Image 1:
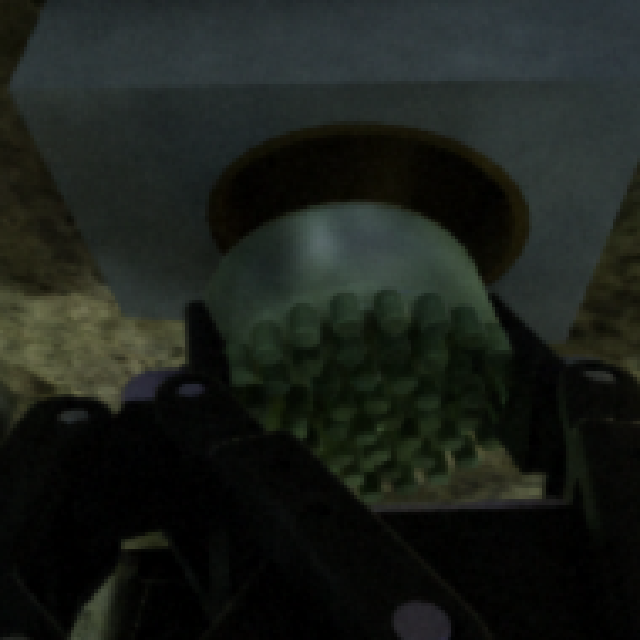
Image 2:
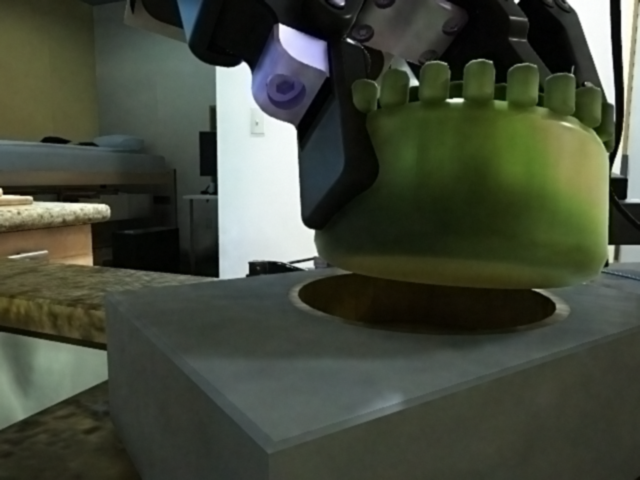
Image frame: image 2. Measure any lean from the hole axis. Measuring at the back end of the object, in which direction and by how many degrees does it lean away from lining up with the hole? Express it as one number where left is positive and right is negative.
-1.7°
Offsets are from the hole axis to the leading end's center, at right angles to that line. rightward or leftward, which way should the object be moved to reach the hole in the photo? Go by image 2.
leftward
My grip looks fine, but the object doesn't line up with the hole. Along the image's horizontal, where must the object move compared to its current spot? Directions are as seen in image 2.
To the left of it.
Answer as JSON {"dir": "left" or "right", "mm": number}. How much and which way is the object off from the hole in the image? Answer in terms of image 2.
{"dir": "right", "mm": 6.2}
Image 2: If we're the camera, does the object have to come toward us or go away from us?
away from us
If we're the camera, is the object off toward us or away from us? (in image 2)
toward us
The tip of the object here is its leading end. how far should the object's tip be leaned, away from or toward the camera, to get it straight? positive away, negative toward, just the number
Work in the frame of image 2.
+16.8°
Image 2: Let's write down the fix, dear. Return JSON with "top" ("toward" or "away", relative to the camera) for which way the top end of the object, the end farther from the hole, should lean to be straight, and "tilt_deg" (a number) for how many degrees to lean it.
{"top": "toward", "tilt_deg": 16.8}
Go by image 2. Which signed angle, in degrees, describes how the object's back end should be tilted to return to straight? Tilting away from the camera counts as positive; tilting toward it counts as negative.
-16.8°
